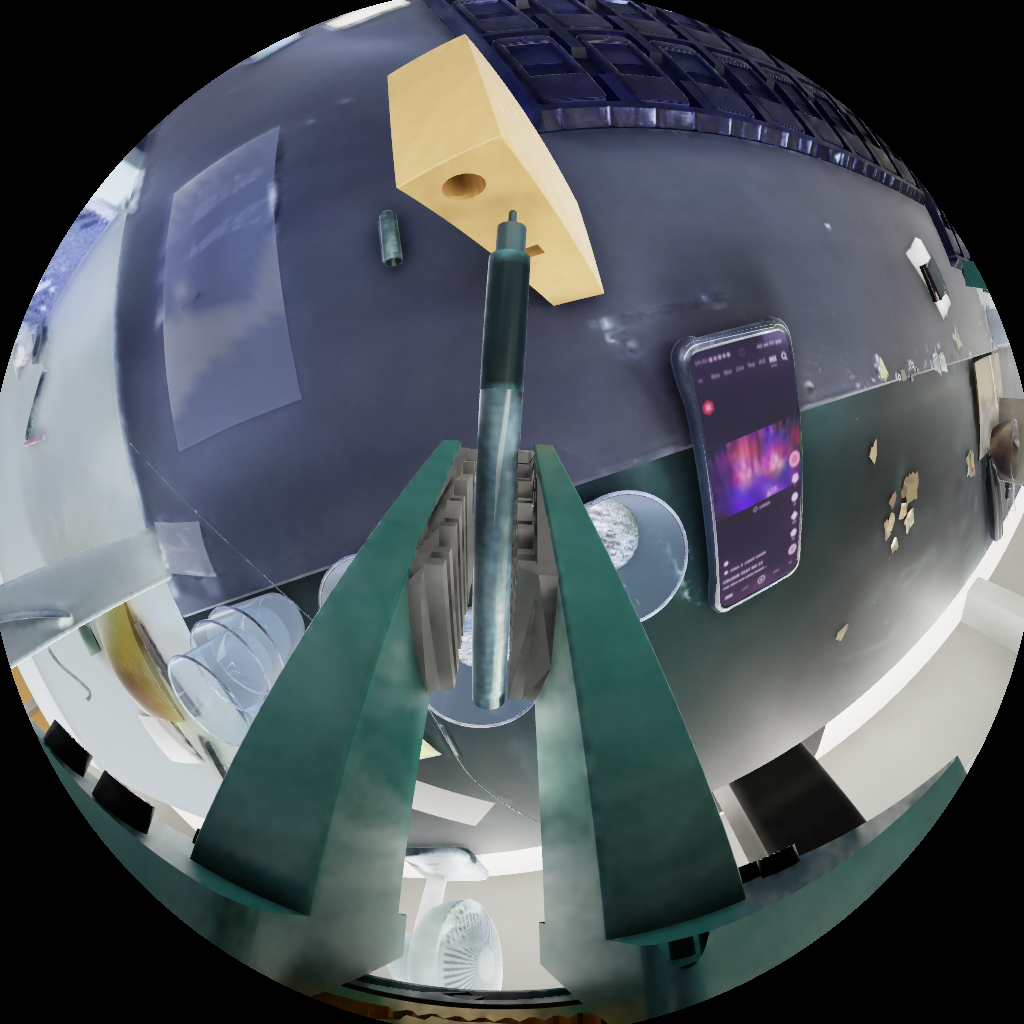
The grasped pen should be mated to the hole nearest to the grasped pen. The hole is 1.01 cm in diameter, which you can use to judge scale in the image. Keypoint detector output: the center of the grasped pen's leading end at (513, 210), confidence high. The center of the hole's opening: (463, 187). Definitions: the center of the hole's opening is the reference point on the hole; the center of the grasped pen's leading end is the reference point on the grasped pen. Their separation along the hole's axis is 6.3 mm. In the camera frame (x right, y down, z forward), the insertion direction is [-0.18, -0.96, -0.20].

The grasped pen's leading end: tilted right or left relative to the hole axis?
right
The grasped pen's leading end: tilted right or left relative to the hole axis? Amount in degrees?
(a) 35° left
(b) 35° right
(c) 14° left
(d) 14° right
d
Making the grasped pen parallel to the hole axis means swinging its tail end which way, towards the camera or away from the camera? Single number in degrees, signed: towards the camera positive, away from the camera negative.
0
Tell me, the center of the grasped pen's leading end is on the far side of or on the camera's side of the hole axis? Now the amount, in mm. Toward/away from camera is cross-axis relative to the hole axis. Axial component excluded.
5.7 mm to the far side
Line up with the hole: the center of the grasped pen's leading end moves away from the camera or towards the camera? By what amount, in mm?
5.7 mm towards
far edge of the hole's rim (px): (467, 198)
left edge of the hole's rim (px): (441, 192)
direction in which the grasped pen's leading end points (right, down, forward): [0.05, -0.97, -0.22]
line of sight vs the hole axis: 49°
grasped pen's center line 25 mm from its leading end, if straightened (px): (534, 299)
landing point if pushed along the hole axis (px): (508, 192)
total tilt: 14°
